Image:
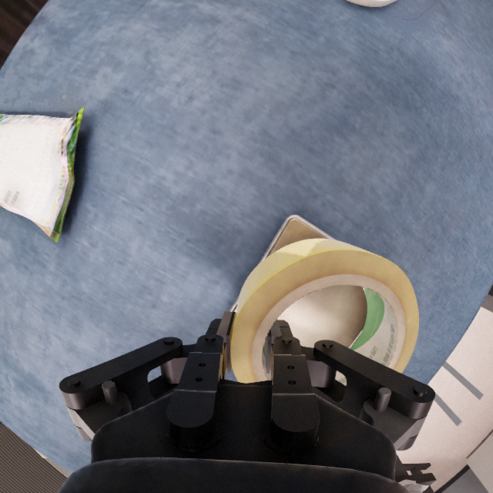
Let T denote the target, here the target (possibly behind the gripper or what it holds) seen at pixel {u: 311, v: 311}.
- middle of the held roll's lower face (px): [315, 316]
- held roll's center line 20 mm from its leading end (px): [322, 329]
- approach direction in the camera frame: [-0.03, -0.18, 0.98]
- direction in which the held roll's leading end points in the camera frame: [0.04, -0.15, 0.99]
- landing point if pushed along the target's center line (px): [311, 310]

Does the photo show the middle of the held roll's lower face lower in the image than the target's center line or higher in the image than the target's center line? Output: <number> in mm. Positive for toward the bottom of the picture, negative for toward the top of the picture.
-0.5

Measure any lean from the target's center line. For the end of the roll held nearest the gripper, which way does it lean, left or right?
left

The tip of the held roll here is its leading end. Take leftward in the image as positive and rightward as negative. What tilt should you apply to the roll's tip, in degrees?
4°

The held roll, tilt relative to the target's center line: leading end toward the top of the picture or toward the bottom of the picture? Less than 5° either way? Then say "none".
none

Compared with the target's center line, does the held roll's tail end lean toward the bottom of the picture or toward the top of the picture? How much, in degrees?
1° up
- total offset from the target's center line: 0.7 mm
